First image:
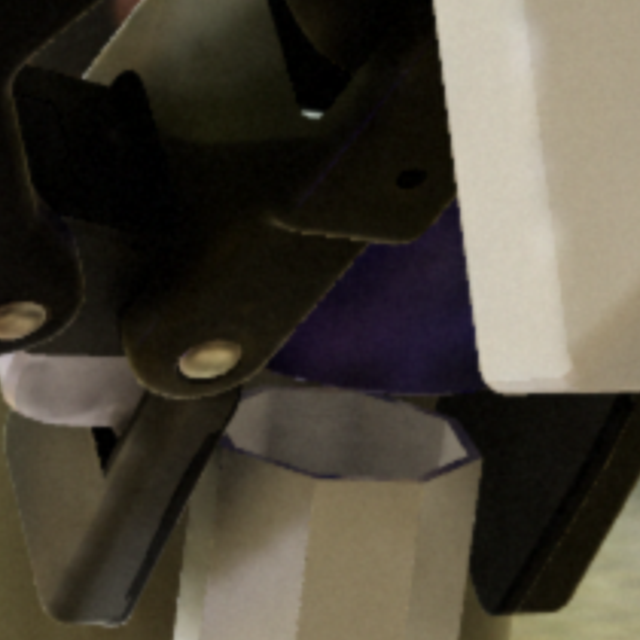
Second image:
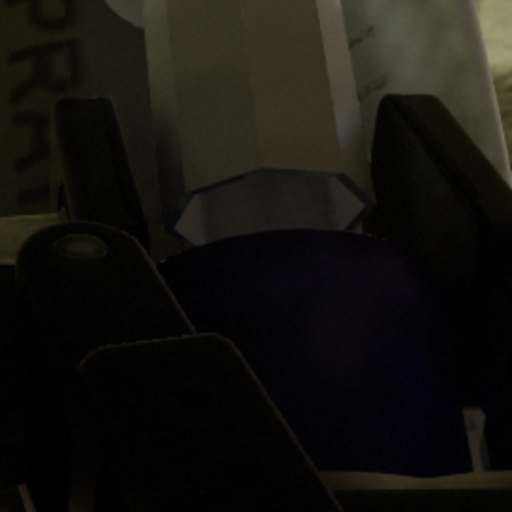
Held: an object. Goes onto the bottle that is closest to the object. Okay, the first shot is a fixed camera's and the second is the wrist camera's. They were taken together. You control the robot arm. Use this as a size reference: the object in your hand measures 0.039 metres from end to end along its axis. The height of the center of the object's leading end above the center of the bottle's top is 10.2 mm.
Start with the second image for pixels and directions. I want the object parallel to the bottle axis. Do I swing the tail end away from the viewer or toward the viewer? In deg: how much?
Away, 5°
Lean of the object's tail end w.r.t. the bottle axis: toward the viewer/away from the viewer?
Toward
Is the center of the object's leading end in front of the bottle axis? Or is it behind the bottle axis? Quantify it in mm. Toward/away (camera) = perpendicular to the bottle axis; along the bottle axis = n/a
Behind, 2.0 mm
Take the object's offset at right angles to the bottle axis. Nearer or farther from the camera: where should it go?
nearer
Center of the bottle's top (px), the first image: [341, 433]
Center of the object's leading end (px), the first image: [348, 309]
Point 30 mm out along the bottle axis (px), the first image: [385, 89]
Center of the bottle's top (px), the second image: [267, 217]
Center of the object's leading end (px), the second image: [274, 307]
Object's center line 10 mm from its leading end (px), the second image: [285, 389]
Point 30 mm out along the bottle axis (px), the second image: [301, 475]
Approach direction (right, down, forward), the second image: [-0.02, -0.88, 0.47]
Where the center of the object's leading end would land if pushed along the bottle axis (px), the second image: [263, 225]
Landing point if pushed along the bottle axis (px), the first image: [333, 424]
